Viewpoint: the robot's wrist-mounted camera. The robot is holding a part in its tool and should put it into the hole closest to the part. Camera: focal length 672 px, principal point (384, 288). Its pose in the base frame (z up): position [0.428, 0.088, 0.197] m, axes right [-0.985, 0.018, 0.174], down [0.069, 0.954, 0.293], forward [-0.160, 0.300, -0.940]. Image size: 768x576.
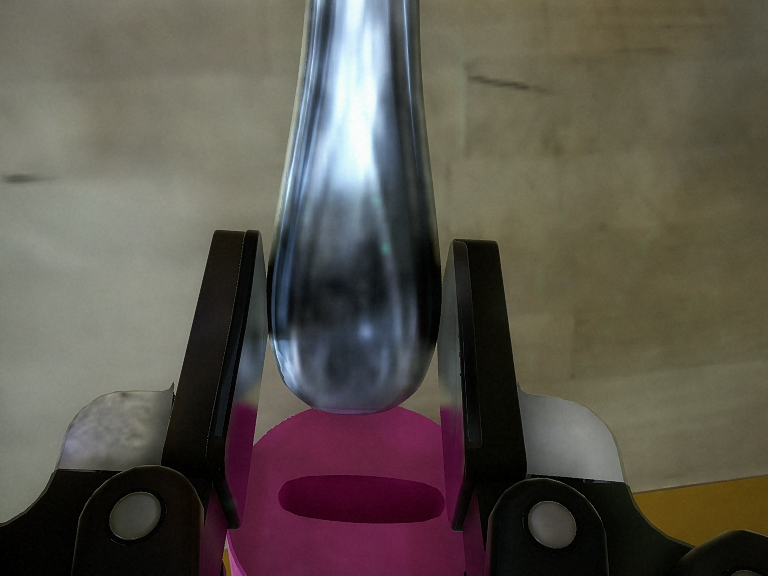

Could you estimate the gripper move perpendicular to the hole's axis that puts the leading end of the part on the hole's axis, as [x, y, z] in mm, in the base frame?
[-2.8, 0.9, 2.3]
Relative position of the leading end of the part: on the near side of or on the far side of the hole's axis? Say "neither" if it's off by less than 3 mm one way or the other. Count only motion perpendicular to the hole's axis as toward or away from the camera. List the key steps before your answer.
Leading end at (350, 412), hole at (362, 498)
Gap along the axis ≈ 22.3 mm
Pushed straight in, it lands at (346, 489)
Its miss has a component of 8.5 px to the far side
Scale that way ≈ 4.34 px/mm
Offset = 8.5 / 4.34 = 2.0 mm
Answer: neither
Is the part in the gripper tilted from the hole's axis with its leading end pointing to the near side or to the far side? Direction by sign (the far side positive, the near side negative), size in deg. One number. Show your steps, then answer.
If it were straight, the part would be seen about 42° from end-on
It's seen about 51° from end-on
Its rear end leans 51 - 42 = 9° to the far side, so its leading end points to the near side
Answer: -9
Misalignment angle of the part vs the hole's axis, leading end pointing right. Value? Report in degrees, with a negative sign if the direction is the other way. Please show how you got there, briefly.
Leading end at (350, 412)
50 mm back along its center line: (360, 133)
If it were straight, that would be at (363, 154)
The difference has a component of 5.0 px left
At about 7.32 px/mm, that's 5.0 / 7.32 = 0.7 mm
Its rear end leans asin(0.7 / 50) = 1° that way, so its leading end points right
Answer: 1
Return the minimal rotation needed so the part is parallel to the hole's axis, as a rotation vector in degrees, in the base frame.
[-9, 0, 1]
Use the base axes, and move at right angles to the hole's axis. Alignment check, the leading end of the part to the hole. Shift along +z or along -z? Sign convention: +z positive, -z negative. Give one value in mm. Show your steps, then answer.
Move right ≈ 3.2 mm, along [-0.98, 0.08, 0.17]
Move to the far side ≈ -2.0 mm, along [-0.19, -0.34, -0.92]
z: 3.2 × 0.17 + -2.0 × -0.92 = 2.4 mm
Answer: 2.4
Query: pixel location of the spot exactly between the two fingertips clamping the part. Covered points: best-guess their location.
(354, 276)
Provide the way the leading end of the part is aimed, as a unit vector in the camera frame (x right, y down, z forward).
[-0.05, 0.88, 0.48]
